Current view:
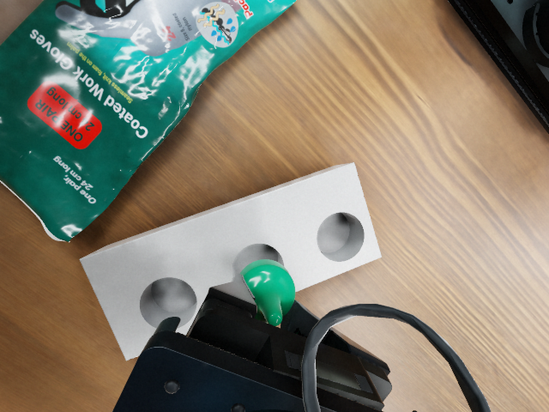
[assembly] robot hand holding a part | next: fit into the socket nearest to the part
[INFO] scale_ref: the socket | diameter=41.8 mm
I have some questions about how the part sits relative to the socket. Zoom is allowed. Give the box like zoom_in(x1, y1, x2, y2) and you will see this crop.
zoom_in(170, 200, 320, 350)
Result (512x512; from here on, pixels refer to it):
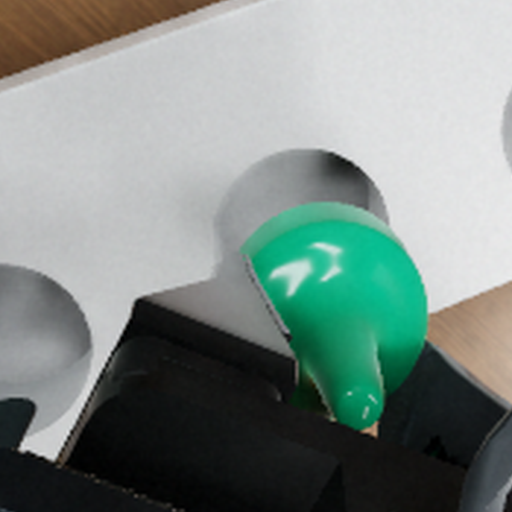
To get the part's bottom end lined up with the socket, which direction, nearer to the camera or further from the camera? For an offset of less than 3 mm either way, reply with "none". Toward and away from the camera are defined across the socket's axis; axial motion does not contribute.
nearer
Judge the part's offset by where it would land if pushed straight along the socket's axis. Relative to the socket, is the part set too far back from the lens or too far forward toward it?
Too far back from the lens, 6.1 mm.
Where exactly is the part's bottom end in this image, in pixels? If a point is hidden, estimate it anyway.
x=321, y=297
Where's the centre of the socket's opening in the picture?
x=302, y=235
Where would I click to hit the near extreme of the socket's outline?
x=277, y=152
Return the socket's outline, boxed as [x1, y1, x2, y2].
[212, 148, 389, 322]
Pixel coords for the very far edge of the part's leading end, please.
x=347, y=386
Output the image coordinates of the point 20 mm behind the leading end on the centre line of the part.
x=334, y=337
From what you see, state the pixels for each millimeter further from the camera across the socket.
4.1
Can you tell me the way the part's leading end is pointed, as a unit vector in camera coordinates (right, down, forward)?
[-0.16, -0.06, 0.98]
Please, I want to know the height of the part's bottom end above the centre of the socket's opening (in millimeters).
22.6
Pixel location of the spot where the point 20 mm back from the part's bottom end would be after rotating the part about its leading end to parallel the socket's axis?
x=333, y=339
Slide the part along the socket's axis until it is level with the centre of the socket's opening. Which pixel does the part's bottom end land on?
x=310, y=259
